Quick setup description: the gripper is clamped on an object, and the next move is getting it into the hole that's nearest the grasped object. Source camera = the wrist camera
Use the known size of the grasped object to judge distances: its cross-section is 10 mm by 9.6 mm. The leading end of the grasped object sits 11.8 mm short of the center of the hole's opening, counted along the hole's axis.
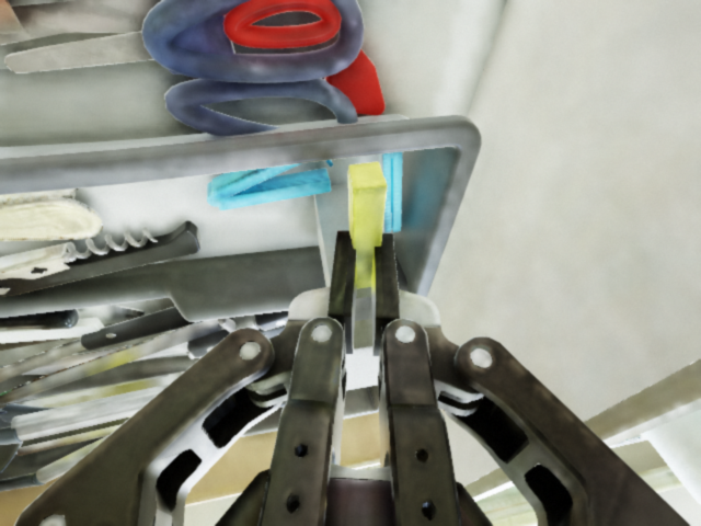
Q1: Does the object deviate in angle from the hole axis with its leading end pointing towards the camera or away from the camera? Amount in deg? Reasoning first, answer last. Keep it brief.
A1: Leading end at (363,278)
50 mm back along its center line: (366,192)
If it were straight, that would be at (368,180)
The difference has a component of 11.9 px towards the camera
At about 2.22 px/mm, that's 11.9 / 2.22 = 5.4 mm
Its tail end leans asin(5.4 / 50) = 6° that way, so its leading end points away from the camera
Final answer: 6° away
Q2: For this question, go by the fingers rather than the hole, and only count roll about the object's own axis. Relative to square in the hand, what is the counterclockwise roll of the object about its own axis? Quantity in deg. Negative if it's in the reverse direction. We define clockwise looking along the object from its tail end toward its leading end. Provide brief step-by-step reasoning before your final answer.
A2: Across its leading end, its midline runs from (351,280) to (374,277)
Square in the fingers, that would run from (351,278) to (375,279)
So it's rolled about 12° counterclockwise
Final answer: 12
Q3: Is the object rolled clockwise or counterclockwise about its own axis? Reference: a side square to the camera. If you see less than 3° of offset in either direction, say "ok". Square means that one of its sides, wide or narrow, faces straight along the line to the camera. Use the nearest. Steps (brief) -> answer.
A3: Across its leading end, its midline runs from (351,280) to (374,277)
Square to the camera, that would run from (351,278) to (375,279)
So it's rolled about 12° counterclockwise
Final answer: Counterclockwise
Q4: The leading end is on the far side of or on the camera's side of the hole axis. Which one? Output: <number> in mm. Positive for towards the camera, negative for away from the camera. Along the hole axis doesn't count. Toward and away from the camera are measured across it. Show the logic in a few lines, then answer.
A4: Leading end at (363,278), hole at (361,308)
Gap along the axis ≈ 11.8 mm
Pushed straight in, it lands at (362,295)
Its miss has a component of 13.9 px away from the camera
Scale that way ≈ 2.0 px/mm
Offset = 13.9 / 2.0 = 7.0 mm
Final answer: -7.0
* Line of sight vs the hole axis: 31°
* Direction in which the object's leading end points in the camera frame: [0.01, 0.54, 0.84]
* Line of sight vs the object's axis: 30°
